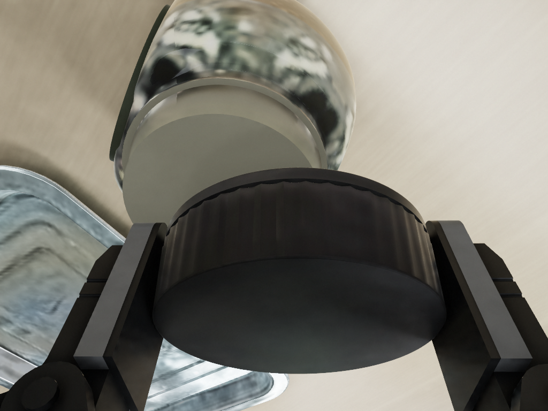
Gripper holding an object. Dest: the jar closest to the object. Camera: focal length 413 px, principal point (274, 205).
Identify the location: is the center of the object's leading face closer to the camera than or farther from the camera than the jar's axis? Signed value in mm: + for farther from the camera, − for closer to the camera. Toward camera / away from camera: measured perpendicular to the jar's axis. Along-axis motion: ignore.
+0.6
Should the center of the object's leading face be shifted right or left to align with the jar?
Left
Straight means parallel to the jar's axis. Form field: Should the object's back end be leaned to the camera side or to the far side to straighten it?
The back end should be leaned 14° to the camera side.
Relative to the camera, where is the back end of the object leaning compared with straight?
Away from the camera
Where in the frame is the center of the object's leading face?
(294, 254)
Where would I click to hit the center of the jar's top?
(222, 204)
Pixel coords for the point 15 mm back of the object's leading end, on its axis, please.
(295, 311)
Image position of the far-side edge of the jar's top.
(223, 272)
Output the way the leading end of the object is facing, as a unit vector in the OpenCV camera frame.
[0.01, -0.78, 0.62]
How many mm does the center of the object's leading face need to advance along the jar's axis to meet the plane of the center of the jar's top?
18.3 mm
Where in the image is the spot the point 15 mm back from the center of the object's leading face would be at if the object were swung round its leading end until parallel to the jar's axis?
(297, 302)
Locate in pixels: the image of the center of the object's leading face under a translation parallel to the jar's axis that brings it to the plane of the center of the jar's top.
(292, 209)
